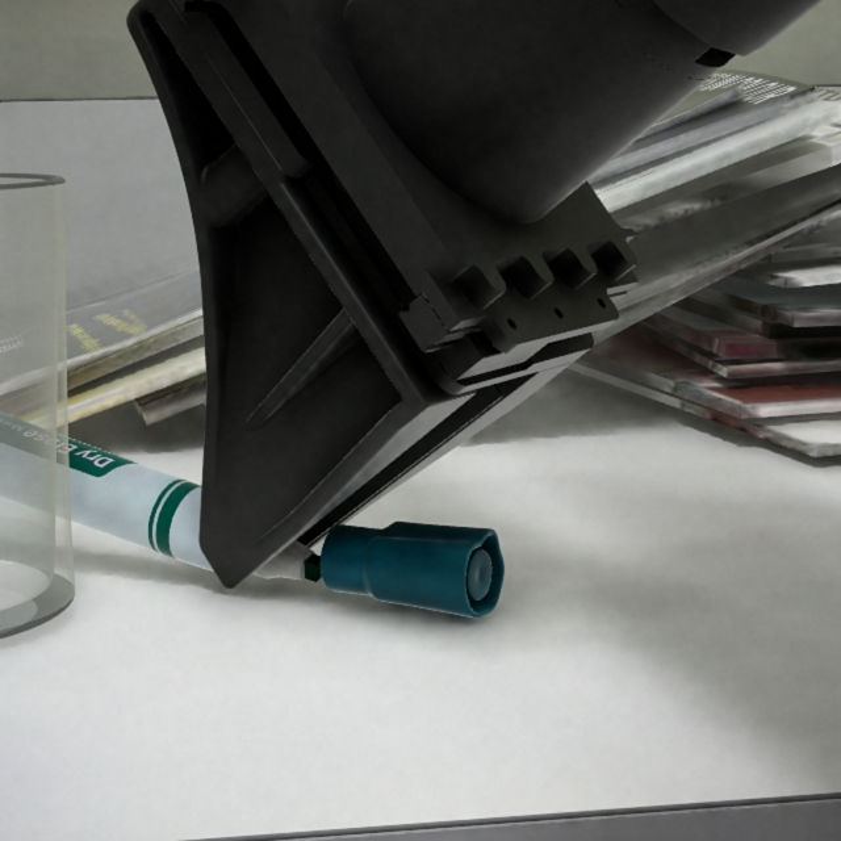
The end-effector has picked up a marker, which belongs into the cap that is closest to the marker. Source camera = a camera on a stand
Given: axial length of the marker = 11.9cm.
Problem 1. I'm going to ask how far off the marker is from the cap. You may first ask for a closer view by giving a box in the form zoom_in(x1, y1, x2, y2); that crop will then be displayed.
zoom_in(240, 510, 380, 650)
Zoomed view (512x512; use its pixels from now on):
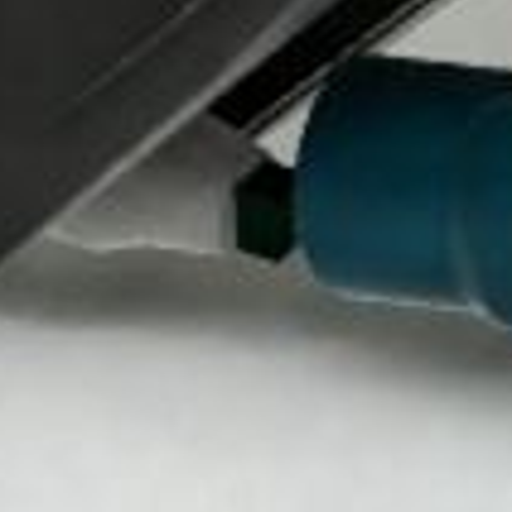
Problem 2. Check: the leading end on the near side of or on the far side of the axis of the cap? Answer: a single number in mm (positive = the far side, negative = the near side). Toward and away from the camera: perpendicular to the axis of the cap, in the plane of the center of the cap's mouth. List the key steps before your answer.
Leading end at (324, 220), cap at (356, 174)
Gap along the axis ≈ 3.6 mm
Pushed straight in, it lands at (377, 226)
Its miss has a component of 28.1 px to the far side
Scale that way ≈ 9.11 px/mm
Offset = 28.1 / 9.11 = 3.1 mm
So: 3.1
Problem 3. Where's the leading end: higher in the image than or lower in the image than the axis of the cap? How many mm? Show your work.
Leading end at (324, 220), cap at (356, 174)
Gap along the axis ≈ 3.6 mm
Pushed straight in, it lands at (377, 226)
Its miss has a component of 48.7 px toward the bottom of the picture
Scale that way ≈ 17.42 px/mm
Offset = 48.7 / 17.42 = 2.8 mm
So: 2.8 mm lower
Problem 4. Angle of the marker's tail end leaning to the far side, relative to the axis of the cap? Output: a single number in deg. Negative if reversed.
-3
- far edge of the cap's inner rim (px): (412, 182)
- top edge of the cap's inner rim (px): (369, 67)
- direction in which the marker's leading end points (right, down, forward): [0.85, 0.27, -0.45]
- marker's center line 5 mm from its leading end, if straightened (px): (251, 210)
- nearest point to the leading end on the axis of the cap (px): (302, 168)
